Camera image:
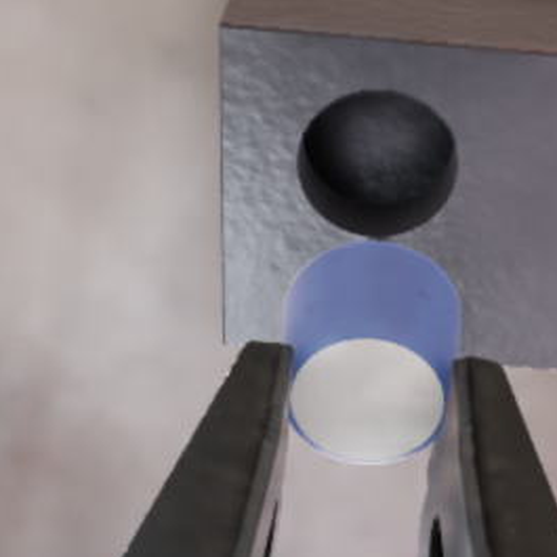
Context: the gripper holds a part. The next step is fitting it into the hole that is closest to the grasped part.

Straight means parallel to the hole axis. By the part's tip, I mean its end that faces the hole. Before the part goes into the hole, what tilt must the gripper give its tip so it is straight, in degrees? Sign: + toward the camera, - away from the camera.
+3°
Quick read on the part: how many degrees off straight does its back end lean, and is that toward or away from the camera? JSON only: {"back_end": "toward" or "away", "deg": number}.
{"back_end": "toward", "deg": 3}
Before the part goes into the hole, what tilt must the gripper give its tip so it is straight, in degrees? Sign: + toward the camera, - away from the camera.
+3°
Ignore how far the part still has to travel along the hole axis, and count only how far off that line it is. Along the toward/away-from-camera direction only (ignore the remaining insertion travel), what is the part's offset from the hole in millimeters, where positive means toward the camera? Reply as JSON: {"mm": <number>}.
{"mm": -5.1}
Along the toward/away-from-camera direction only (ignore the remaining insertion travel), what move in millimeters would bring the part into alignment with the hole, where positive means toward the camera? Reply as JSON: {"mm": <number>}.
{"mm": 5.1}
